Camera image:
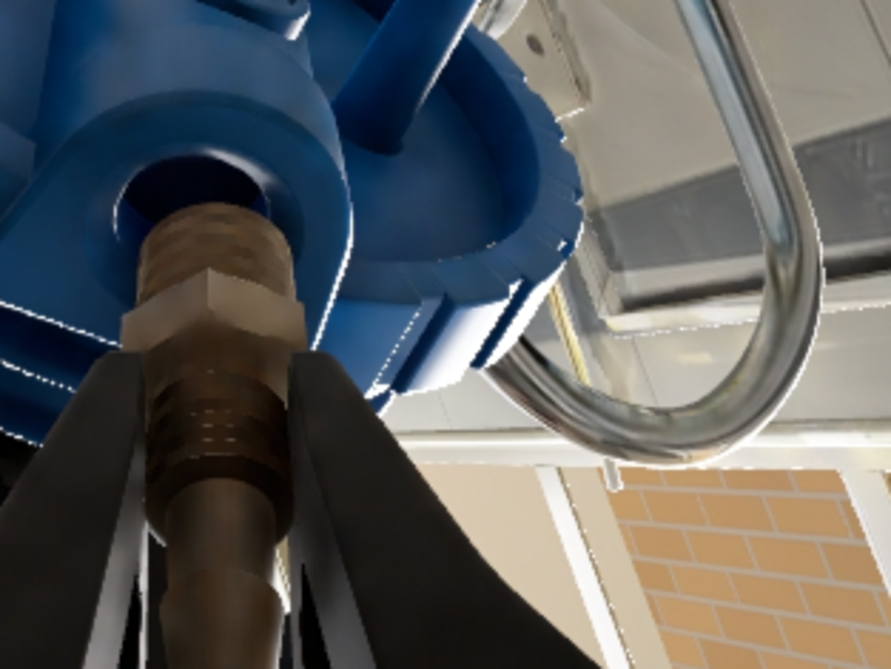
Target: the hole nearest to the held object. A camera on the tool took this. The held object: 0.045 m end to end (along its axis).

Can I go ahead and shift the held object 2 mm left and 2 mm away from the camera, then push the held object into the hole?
No. That move goes the wrong way. Move the held object 2 mm left and 2 mm toward the camera. Then push it straight in.
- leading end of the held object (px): [215, 261]
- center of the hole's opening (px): [192, 234]
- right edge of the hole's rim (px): [291, 232]
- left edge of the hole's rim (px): [93, 237]
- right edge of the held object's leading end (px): [292, 259]
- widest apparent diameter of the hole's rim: 198 px
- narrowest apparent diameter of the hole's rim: 164 px
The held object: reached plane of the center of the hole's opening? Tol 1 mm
yes
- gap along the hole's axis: 1 mm
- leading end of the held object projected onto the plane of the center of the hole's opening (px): [214, 255]
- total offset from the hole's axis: 3 mm
